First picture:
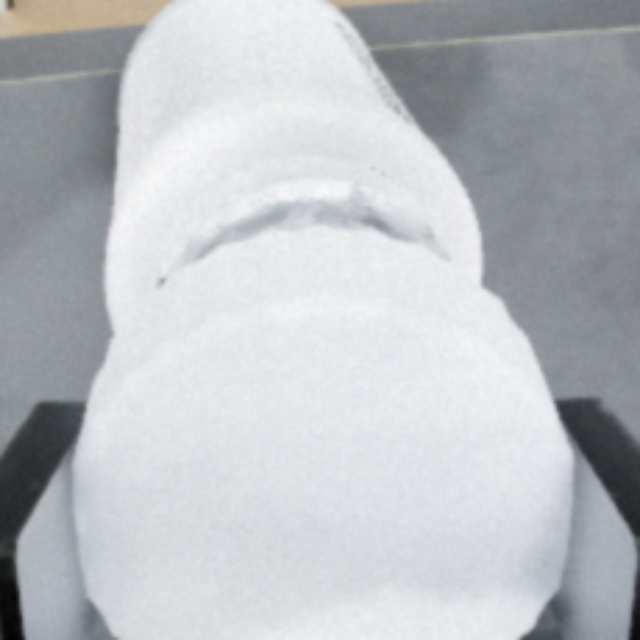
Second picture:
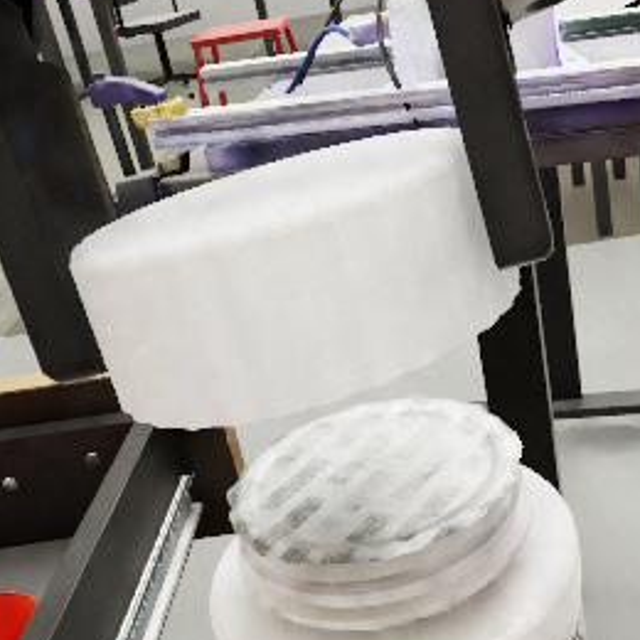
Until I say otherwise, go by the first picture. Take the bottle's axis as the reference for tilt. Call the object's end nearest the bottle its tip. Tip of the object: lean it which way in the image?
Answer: Left
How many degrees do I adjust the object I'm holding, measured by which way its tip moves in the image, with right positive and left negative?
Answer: -5°
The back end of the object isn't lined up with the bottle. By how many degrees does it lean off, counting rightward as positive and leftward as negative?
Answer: -5°
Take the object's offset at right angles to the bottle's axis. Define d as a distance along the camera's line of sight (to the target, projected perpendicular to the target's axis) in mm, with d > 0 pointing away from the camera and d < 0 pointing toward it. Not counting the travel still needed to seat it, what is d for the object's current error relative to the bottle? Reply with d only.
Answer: 1
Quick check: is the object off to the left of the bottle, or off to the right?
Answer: It's off to the left.
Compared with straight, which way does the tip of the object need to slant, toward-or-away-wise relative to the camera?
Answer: Toward the camera
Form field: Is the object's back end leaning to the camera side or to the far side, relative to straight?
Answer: The back end leans 7° to the camera side.
